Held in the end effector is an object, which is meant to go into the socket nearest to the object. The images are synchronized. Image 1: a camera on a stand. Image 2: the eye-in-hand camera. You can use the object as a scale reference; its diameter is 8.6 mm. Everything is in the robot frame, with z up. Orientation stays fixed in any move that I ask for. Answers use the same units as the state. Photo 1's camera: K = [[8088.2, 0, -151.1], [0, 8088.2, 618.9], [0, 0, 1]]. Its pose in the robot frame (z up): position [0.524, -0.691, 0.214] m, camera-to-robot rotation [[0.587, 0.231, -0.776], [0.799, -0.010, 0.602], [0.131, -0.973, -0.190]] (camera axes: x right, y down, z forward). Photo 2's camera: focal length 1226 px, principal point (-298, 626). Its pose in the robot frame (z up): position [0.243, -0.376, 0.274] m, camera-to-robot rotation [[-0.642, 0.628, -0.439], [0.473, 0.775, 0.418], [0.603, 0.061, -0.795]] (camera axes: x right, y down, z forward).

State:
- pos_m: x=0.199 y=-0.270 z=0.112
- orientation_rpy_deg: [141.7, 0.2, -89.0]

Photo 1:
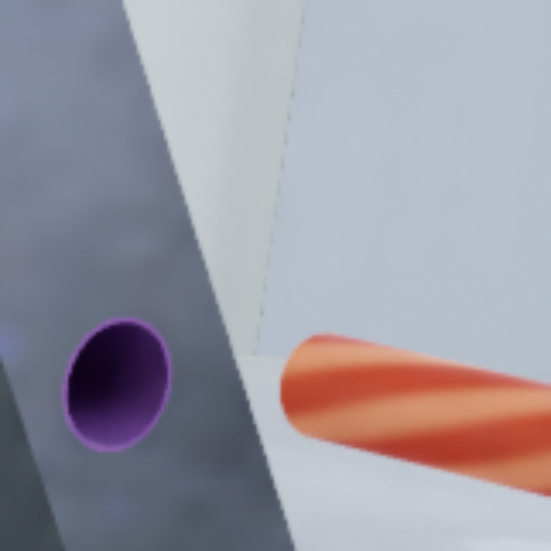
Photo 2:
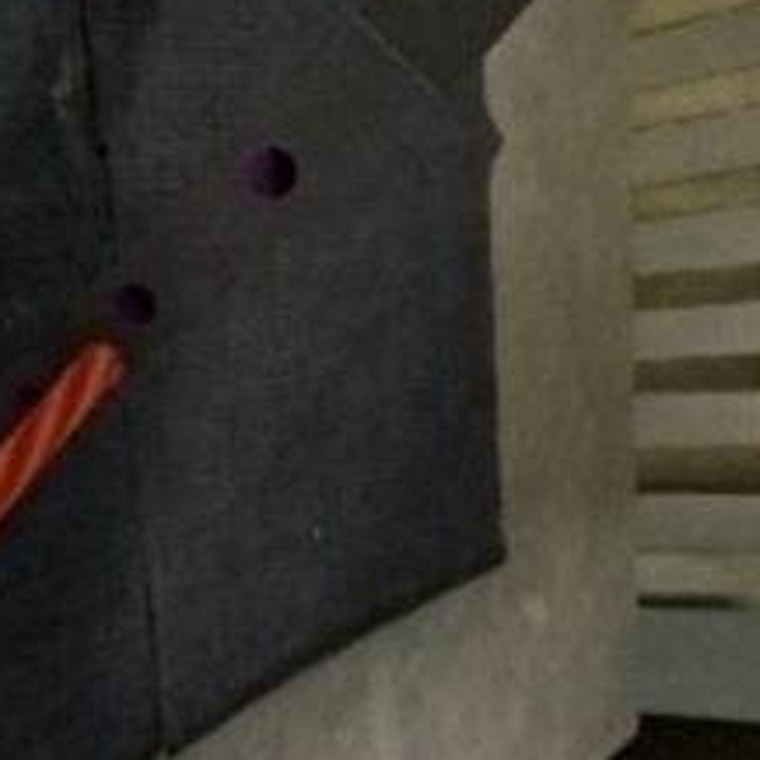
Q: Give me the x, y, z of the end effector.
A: x=0.199 y=-0.270 z=0.112
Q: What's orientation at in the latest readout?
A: [141.7, 0.2, -89.0]
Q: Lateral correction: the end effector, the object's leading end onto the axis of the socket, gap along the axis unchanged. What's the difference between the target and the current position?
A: x=0.000 y=-0.001 z=-0.005
